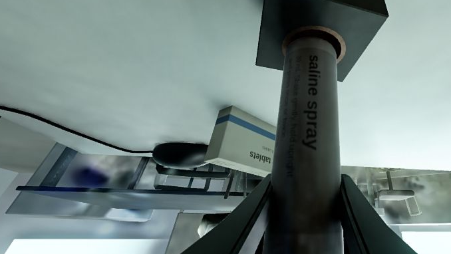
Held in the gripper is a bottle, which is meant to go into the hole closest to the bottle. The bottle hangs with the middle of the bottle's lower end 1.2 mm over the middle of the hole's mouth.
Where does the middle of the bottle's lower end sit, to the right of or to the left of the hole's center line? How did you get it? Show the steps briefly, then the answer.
Leading end at (310, 52), hole at (313, 50)
Gap along the axis ≈ 1.2 mm
Pushed straight in, it lands at (311, 50)
Its miss has a component of 2.9 px to the left
Scale that way ≈ 1.82 px/mm
Offset = 2.9 / 1.82 = 1.6 mm
So: left
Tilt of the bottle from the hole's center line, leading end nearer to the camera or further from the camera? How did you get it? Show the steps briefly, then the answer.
If it were straight, the bottle would be seen about 47° from end-on
It's seen about 52° from end-on
Its back end leans 52 - 47 = 5° further from the camera, so its leading end points nearer to the camera
So: nearer
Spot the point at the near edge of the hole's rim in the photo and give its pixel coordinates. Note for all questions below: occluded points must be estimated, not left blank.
(314, 29)
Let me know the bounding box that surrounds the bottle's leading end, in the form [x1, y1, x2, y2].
[286, 35, 335, 65]
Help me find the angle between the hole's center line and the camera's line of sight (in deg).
47
